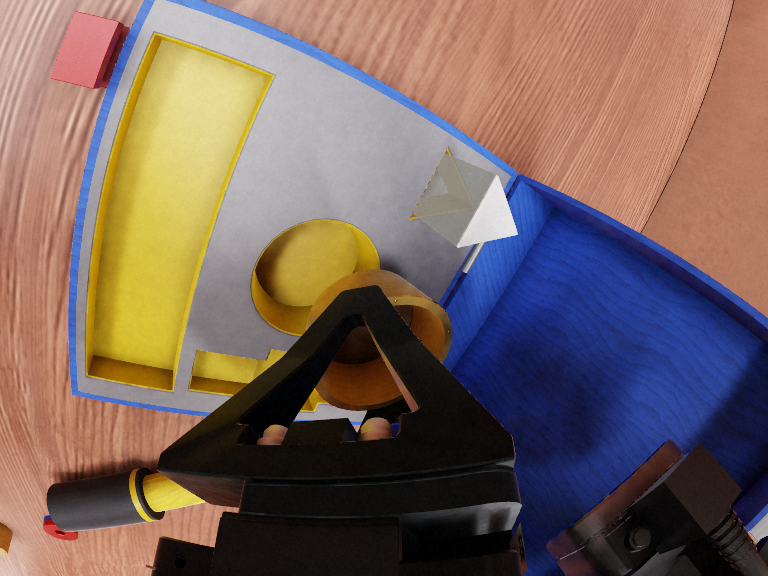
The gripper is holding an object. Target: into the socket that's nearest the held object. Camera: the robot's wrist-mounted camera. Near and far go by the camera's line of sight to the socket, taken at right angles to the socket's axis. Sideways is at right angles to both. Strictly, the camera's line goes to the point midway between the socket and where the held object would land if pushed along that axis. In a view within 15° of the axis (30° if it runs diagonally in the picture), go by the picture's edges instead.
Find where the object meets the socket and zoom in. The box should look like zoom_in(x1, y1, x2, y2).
zoom_in(200, 130, 470, 400)
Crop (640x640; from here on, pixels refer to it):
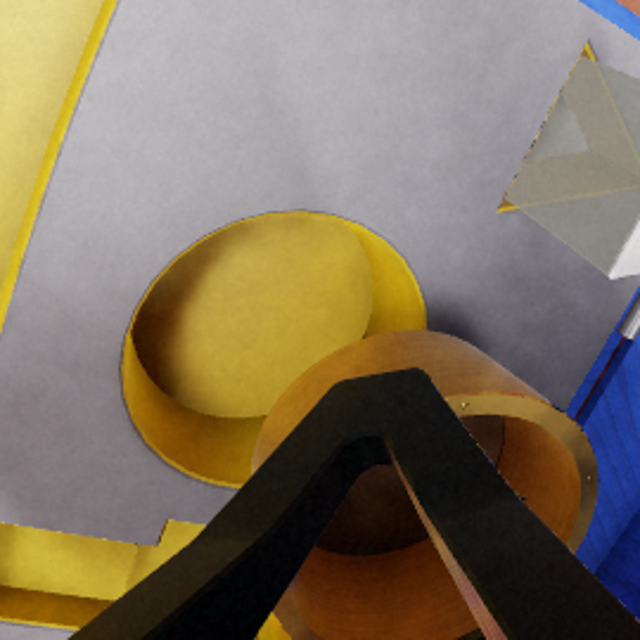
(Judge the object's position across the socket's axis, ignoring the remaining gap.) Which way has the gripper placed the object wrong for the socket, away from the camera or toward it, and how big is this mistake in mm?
Away from the camera, 16.1 mm.
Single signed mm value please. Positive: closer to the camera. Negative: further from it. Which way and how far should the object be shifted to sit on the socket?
16.1
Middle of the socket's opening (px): [280, 362]
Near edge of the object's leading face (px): [331, 350]
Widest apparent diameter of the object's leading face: 277 px
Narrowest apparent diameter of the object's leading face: 205 px
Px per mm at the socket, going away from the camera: 4.5
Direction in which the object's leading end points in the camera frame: [-0.38, -0.52, 0.76]
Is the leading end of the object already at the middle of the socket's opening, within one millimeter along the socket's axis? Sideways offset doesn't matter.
No
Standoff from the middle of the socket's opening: 17.6 mm
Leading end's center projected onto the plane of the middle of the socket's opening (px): [354, 399]
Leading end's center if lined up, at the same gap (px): [307, 414]
